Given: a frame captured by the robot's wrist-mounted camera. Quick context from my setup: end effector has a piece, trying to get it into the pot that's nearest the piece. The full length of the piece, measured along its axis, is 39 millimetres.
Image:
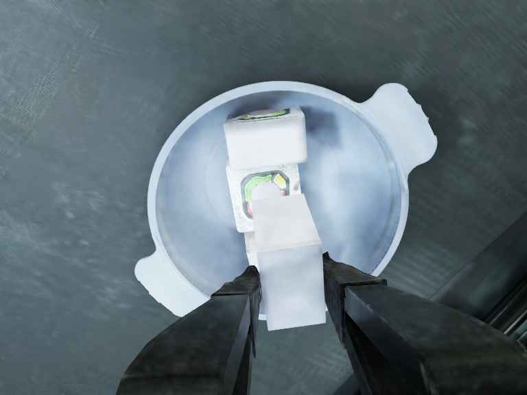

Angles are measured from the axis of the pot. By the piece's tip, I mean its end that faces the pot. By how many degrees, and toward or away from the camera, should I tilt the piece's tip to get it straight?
7 degrees, away from the camera.
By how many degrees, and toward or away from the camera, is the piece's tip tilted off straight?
7 degrees, toward the camera.
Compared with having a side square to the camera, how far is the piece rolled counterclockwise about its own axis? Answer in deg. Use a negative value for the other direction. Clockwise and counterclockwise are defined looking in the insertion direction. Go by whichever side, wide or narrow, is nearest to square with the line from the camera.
-5
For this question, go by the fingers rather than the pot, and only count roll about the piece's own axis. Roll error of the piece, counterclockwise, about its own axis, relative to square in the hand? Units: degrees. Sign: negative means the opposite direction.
3
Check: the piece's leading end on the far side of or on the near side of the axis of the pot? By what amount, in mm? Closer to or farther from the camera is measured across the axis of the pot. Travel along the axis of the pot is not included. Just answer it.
3 mm to the far side
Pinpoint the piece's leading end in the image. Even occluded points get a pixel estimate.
(281, 232)
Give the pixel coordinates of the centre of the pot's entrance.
(279, 215)
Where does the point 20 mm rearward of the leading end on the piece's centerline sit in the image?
(286, 259)
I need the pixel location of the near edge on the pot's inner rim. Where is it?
(254, 91)
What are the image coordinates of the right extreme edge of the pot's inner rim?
(400, 190)
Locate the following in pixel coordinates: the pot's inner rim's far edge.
(299, 313)
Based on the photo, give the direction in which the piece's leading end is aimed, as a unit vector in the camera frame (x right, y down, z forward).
[-0.07, -0.46, 0.89]
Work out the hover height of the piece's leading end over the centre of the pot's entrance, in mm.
12
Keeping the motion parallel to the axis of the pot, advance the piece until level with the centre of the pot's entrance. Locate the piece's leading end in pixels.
(278, 221)
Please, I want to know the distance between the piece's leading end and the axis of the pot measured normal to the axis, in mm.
3
